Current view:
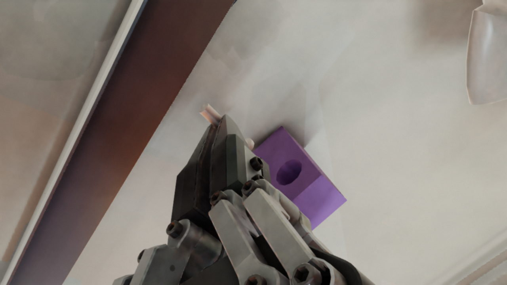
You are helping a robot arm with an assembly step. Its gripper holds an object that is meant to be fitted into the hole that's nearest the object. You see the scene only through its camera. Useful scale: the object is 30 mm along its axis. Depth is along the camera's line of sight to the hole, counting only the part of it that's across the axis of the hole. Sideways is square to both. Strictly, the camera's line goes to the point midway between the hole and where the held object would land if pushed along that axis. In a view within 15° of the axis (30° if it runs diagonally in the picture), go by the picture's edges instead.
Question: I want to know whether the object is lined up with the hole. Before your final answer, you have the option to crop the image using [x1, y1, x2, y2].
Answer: [170, 60, 330, 220]
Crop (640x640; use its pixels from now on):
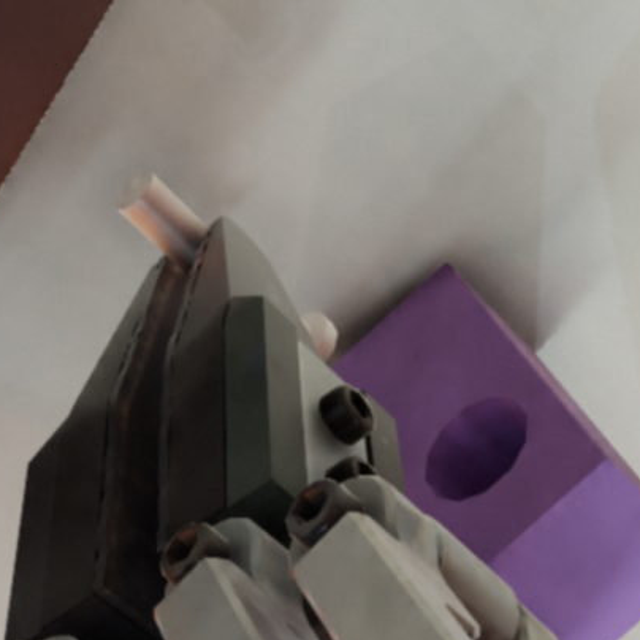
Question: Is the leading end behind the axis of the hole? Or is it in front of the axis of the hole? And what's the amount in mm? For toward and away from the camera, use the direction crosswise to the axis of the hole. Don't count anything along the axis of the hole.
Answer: 2.1 mm behind
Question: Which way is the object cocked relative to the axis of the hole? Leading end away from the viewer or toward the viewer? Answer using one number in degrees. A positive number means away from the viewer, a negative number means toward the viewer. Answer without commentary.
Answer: -3
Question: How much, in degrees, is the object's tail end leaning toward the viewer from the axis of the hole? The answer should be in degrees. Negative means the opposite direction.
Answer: -3
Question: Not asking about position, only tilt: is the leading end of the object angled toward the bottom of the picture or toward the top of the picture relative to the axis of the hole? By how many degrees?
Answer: 1° down
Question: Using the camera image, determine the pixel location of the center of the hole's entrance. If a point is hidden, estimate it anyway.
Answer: (475, 448)
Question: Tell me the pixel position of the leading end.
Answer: (304, 354)
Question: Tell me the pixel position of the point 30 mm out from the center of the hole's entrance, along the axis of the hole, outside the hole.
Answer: (329, 308)
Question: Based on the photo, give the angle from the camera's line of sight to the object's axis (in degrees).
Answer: 61
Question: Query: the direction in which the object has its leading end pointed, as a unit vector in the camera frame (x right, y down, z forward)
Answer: [0.62, 0.61, 0.49]
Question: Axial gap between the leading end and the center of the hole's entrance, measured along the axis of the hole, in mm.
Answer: 26.8 mm
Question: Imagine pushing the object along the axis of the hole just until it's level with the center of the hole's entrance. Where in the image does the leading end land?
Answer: (435, 475)
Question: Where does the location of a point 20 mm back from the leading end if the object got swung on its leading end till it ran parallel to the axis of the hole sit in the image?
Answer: (194, 253)
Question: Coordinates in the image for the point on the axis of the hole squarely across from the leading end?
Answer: (346, 324)
